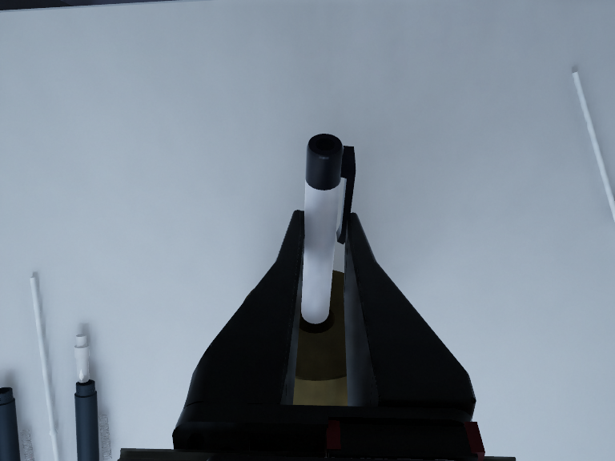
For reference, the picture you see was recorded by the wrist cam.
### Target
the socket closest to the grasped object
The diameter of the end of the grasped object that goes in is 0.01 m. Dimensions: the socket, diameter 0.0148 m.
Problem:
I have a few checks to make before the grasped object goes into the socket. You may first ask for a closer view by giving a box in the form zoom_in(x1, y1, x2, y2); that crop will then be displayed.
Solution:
zoom_in(260, 210, 420, 370)
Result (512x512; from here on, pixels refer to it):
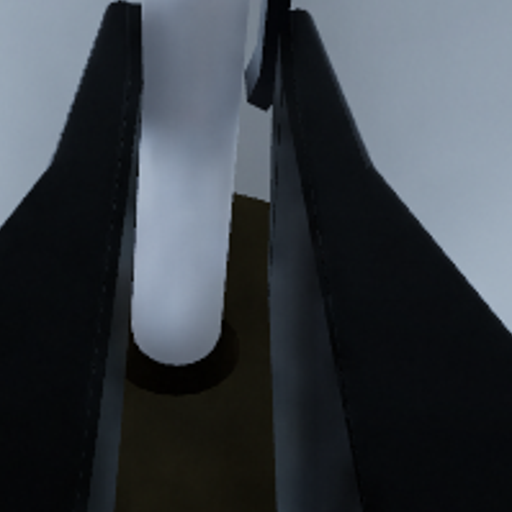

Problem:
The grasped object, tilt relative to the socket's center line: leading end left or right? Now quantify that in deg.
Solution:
left, 1°

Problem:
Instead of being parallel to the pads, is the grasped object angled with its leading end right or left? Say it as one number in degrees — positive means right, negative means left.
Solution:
0

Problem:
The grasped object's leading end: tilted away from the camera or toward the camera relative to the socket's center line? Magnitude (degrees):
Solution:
away, 9°

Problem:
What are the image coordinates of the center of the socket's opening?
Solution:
(174, 346)

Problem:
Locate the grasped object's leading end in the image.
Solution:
(176, 329)

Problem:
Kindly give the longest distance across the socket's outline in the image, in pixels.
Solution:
131 px

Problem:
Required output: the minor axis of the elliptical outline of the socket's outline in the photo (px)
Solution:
94 px

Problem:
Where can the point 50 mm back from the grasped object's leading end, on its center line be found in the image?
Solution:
(195, 25)

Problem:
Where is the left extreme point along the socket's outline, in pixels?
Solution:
(108, 343)

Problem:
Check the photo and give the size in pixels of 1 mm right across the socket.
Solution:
8.8

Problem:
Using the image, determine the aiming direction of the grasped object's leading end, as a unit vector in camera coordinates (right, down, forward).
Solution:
[-0.03, 0.67, 0.74]

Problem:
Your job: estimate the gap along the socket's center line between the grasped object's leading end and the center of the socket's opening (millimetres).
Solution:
3.1 mm

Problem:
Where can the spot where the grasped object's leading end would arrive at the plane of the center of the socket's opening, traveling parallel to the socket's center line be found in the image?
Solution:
(175, 347)

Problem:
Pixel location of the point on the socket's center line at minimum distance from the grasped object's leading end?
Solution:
(175, 328)

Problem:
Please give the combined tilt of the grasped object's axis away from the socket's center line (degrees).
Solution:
9°
